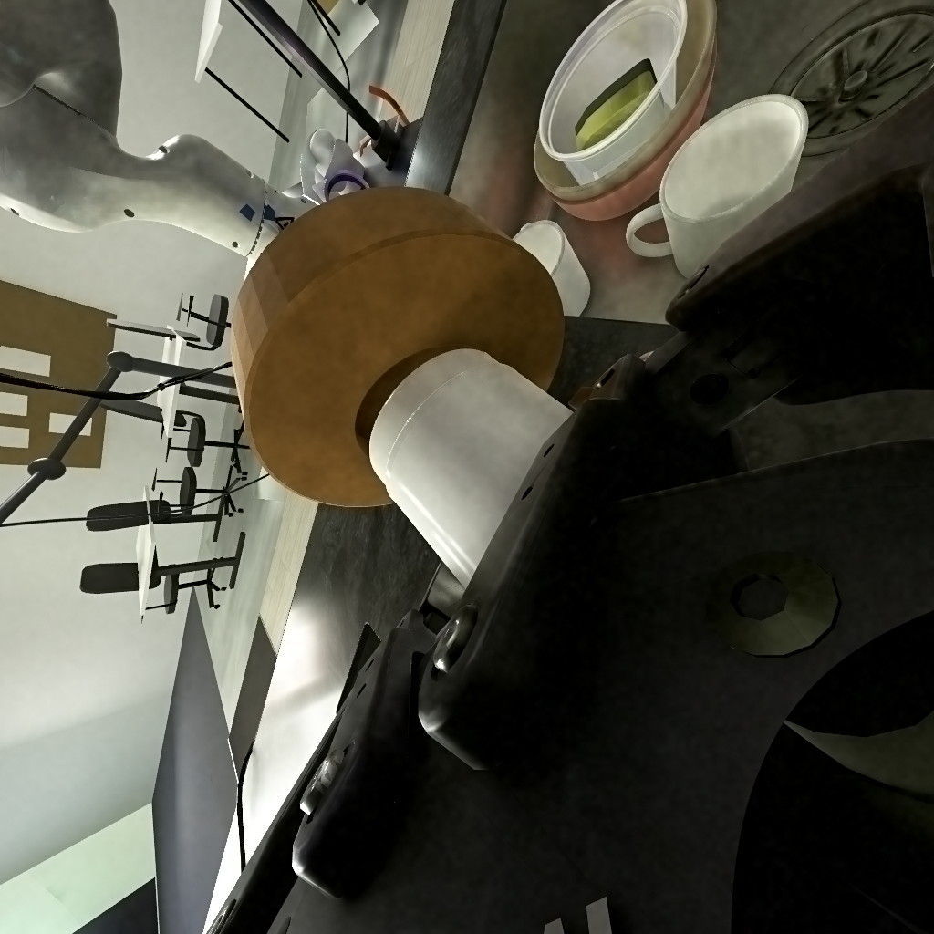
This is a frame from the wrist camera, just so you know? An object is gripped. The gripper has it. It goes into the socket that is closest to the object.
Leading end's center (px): [438, 421]

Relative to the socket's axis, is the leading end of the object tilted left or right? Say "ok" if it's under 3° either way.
Left

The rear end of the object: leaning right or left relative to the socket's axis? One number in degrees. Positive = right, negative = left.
12

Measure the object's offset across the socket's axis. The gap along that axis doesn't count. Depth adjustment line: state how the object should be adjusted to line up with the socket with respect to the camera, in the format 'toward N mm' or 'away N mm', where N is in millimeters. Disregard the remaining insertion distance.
away 4 mm

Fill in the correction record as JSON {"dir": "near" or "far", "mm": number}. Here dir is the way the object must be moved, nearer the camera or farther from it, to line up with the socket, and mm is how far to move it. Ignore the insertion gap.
{"dir": "far", "mm": 4}
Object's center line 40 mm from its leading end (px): [503, 482]
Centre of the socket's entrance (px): [434, 415]
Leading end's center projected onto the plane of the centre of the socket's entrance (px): [431, 410]
